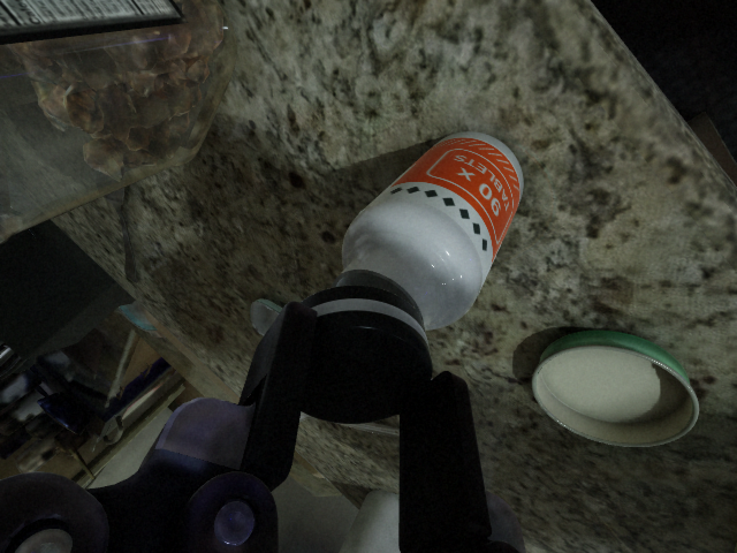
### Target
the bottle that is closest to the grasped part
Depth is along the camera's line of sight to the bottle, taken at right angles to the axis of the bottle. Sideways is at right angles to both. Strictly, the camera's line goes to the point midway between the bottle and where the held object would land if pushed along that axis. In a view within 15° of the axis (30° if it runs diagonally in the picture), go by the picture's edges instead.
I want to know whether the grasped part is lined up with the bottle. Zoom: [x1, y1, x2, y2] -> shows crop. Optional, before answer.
[240, 220, 480, 460]
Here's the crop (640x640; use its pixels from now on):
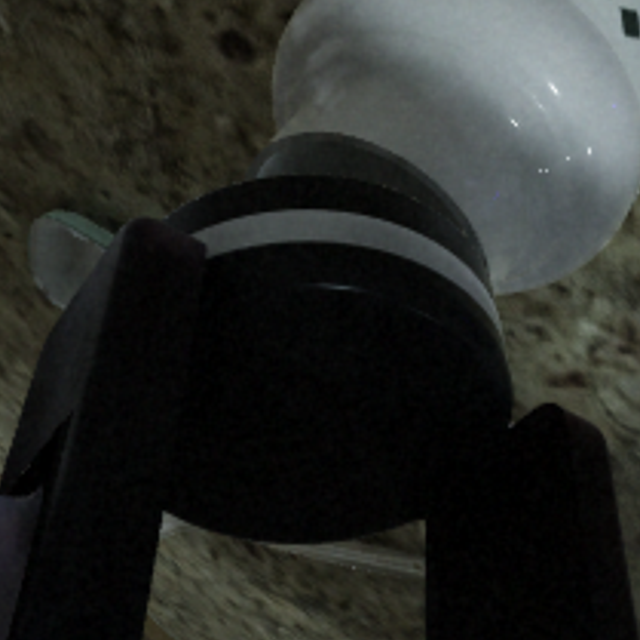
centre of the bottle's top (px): x=360, y=248
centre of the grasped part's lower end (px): x=303, y=321
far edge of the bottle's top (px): x=311, y=315
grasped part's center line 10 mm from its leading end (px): x=304, y=396
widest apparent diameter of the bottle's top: 280 px
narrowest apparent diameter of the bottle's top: 181 px
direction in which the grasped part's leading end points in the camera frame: [-0.04, -0.60, 0.80]
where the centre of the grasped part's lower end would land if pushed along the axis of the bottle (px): x=358, y=247
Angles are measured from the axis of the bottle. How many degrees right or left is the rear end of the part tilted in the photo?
26° right.
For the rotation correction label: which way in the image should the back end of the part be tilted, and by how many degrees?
Left, 26°
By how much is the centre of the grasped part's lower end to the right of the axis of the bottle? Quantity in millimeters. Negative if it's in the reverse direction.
0
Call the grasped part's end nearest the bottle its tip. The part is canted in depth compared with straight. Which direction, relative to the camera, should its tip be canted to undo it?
Toward the camera
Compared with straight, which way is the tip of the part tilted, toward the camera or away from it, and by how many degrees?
Away from the camera, 15°
